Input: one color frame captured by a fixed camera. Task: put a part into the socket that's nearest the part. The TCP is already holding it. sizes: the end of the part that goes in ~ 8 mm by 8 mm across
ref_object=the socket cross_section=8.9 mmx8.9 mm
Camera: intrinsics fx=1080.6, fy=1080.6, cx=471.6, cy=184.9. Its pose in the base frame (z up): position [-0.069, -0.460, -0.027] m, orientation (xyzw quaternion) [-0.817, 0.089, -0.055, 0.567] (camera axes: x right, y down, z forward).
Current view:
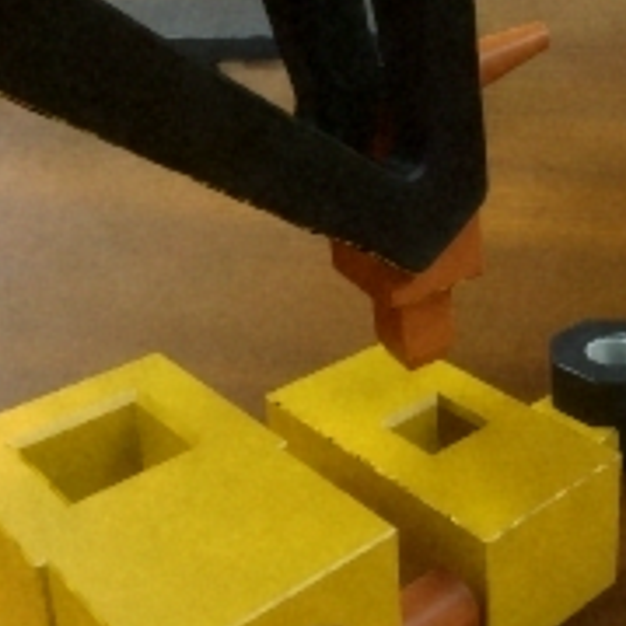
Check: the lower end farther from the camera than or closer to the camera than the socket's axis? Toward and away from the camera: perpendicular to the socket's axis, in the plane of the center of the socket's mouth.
farther

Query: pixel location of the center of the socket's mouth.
(434, 422)

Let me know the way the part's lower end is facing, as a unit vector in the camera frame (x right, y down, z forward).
[0.07, 0.91, 0.41]

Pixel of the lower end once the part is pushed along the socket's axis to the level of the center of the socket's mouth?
(419, 395)

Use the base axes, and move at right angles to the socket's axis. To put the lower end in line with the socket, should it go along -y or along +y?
-y

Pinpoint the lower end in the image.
(417, 356)

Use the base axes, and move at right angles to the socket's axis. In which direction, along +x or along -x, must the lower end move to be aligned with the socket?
+x

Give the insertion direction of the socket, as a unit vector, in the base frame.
[0.00, 0.00, -1.00]

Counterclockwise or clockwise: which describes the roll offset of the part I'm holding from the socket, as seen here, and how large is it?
Clockwise, 9.9°.

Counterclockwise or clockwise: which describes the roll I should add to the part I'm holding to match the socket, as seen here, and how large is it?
Counterclockwise, 9.9°.

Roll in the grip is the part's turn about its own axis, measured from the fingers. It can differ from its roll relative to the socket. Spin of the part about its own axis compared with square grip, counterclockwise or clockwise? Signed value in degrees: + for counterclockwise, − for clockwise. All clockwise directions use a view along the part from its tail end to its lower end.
-7.8

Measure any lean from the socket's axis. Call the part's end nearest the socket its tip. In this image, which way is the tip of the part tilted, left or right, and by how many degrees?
Right, 3.8 degrees

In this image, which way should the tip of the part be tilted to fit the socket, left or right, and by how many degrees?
Left, 3.8 degrees

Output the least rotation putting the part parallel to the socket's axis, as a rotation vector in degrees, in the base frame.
[-3, 4, 0]

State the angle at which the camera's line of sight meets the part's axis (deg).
56.9°

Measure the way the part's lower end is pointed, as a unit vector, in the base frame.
[0.07, 0.05, -1.00]

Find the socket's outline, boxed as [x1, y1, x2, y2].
[383, 395, 486, 452]
